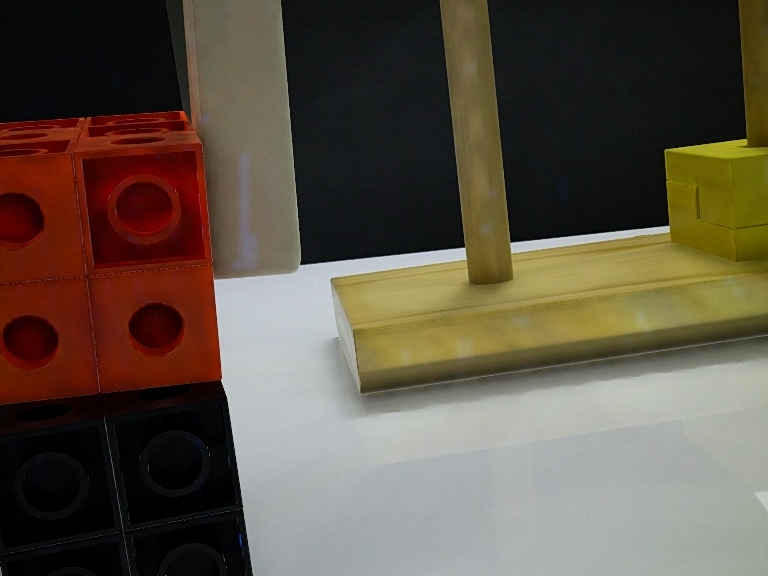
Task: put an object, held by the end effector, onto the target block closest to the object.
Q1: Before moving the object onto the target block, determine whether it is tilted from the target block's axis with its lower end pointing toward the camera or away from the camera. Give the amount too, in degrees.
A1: Away, 5°

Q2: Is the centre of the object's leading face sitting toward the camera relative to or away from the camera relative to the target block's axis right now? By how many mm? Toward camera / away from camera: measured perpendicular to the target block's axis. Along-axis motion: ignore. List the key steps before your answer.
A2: Lower end at [103, 344], target block at [106, 375]
Gap along the axis ≈ 5.1 mm
Pushed straight on, it lands at [108, 371]
Its miss has a component of 4.0 px away from the camera
Scale that way ≈ 1.24 px/mm
Offset = 4.0 / 1.24 = 3.2 mm
Answer: Away, 3.2 mm

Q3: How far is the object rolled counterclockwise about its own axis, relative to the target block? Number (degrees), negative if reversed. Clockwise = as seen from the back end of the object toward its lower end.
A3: -1

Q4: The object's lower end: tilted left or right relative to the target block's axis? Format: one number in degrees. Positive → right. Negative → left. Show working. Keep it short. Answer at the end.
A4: Lower end at [103, 344]
30 mm back along its center line: [85, 180]
If it were straight, that would be at [76, 179]
The difference has a component of 8.4 px right
At about 5.87 px/mm, that's 8.4 / 5.87 = 1.4 mm
Its back end leans asin(1.4 / 30) = 3° that way, so its lower end points left
Answer: -3

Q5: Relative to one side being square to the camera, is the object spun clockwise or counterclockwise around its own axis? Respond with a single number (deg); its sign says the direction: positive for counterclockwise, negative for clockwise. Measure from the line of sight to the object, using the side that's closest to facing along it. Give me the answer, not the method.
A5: -3

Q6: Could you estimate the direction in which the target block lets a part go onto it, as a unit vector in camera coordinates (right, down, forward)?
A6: [0.12, 0.98, 0.19]

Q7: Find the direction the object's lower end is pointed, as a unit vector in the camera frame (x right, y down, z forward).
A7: [0.05, 0.97, 0.25]

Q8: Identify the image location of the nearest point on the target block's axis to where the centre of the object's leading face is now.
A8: [101, 348]
